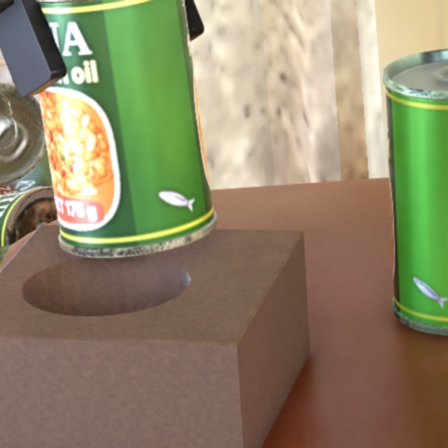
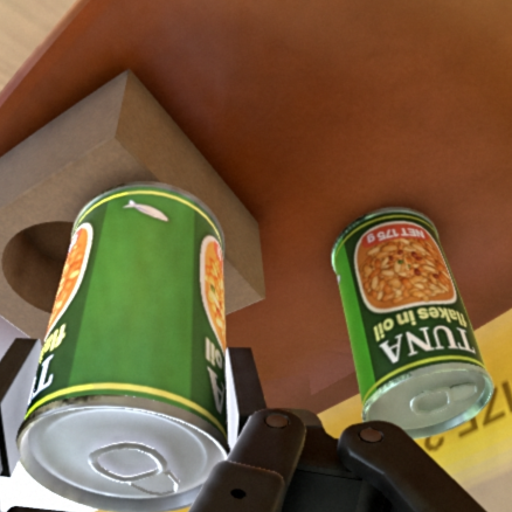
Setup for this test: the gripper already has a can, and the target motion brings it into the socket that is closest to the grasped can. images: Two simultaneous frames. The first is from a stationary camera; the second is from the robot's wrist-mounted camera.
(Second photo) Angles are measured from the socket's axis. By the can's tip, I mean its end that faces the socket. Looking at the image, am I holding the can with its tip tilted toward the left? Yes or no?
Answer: No
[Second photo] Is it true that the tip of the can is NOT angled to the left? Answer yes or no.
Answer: yes
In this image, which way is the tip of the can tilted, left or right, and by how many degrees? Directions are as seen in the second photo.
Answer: Right, 2 degrees
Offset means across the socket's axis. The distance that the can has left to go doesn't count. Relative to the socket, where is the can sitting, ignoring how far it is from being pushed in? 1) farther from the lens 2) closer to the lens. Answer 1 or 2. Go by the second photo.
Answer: 2
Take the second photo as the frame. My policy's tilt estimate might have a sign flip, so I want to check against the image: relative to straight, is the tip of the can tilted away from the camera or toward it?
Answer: The tip is tilted away from the camera.
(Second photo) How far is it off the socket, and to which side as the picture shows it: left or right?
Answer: 26 mm to the right
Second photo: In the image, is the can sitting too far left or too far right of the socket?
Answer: Right
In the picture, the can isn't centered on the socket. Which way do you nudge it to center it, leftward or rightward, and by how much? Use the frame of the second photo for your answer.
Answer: Leftward, 26 mm
